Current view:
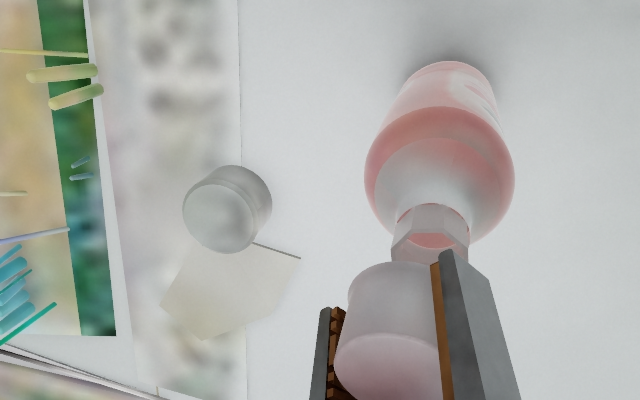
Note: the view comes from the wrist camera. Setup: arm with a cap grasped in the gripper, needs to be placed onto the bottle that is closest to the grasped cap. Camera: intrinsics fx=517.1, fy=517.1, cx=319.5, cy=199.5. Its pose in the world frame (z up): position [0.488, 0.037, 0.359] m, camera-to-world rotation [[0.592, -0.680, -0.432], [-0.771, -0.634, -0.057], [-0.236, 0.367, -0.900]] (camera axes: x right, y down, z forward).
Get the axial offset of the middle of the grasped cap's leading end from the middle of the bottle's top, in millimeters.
25.0 mm
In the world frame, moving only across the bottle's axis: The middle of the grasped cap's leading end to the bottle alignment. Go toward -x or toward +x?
+x
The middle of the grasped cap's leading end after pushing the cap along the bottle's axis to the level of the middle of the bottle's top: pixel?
[413, 261]
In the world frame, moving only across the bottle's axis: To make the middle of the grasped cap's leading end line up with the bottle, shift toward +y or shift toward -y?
-y
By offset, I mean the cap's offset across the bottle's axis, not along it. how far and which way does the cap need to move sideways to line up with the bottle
4.5 mm right
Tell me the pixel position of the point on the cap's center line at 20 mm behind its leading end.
[397, 370]
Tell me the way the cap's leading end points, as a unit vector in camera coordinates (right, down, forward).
[0.24, -0.57, 0.79]
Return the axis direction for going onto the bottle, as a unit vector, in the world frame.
[0.00, 0.00, -1.00]
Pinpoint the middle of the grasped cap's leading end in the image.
[406, 306]
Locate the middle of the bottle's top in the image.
[429, 262]
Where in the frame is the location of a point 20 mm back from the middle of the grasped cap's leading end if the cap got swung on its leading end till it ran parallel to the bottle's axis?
[399, 355]
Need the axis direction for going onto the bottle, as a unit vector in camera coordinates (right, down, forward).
[0.24, -0.37, 0.90]
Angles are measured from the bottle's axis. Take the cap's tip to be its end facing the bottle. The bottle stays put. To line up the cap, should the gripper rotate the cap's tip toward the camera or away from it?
Rotate the tip 13° away from the camera.
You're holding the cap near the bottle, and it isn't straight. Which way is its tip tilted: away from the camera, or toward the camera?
toward
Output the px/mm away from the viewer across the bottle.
2.9
